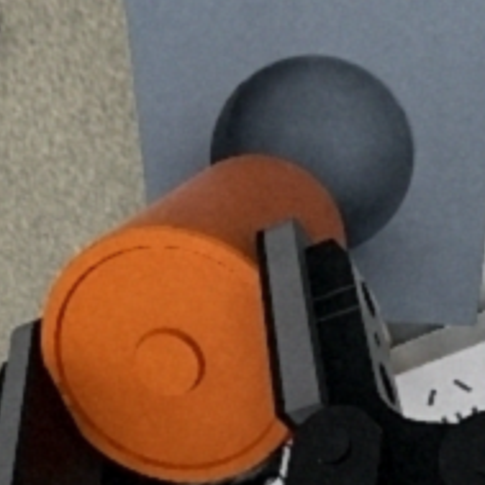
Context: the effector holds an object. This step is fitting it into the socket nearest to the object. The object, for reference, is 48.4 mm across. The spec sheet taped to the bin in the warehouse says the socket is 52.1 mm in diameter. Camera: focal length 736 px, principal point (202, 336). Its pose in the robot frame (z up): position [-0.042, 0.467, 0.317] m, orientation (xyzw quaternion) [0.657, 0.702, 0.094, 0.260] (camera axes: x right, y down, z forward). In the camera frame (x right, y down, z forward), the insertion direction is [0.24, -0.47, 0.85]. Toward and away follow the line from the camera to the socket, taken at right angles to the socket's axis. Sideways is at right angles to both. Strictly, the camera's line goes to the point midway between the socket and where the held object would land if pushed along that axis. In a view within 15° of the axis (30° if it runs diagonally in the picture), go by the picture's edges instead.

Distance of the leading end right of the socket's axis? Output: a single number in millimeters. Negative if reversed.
-3.5

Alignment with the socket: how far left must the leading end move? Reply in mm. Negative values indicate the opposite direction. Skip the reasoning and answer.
-3.5

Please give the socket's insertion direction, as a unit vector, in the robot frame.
[0.00, 0.00, -1.00]

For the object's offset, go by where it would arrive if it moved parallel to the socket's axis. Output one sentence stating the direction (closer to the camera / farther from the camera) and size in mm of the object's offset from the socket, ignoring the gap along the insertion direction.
The object is 24.8 mm farther from the camera.

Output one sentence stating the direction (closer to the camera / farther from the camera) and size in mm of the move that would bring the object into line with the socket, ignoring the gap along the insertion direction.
Move it 24.8 mm closer to the camera.

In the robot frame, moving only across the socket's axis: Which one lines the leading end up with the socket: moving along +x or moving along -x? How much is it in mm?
21.9 mm -x

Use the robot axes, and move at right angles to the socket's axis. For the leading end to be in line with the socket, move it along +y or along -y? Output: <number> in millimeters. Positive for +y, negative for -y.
12.2

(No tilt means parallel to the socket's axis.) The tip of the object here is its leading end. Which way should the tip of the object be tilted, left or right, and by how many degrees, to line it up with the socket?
Left, 3 degrees

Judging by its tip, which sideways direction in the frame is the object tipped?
Right

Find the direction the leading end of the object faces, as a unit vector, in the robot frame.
[0.12, 0.01, -0.99]

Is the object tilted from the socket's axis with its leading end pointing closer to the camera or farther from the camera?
Farther

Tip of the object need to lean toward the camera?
Yes

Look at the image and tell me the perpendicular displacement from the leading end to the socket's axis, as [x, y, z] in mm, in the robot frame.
[-21.9, 12.2, 0.0]
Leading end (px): (255, 245)
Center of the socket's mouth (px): (308, 162)
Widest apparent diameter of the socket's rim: 203 px
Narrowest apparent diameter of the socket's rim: 199 px
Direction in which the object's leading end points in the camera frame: [0.25, -0.37, 0.89]
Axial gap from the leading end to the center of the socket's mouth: 5.7 mm
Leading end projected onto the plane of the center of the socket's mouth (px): (258, 237)
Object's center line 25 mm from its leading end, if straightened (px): (236, 282)
